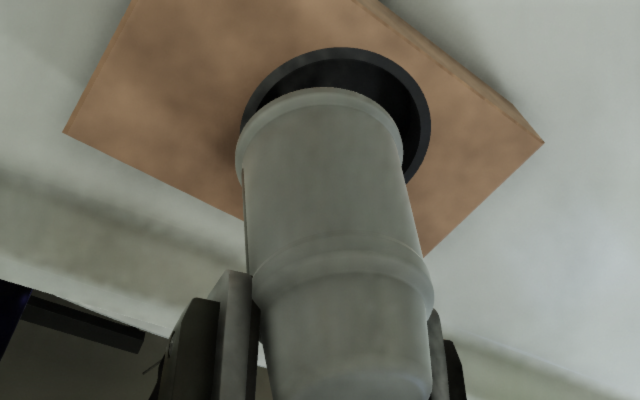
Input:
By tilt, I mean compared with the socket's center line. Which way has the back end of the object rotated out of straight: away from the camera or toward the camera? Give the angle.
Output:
Away from the camera, 7.8°
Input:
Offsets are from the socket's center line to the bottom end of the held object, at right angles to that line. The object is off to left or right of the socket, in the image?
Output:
Left
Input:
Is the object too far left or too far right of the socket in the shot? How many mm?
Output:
Left, 5.6 mm
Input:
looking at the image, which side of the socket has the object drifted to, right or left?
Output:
left
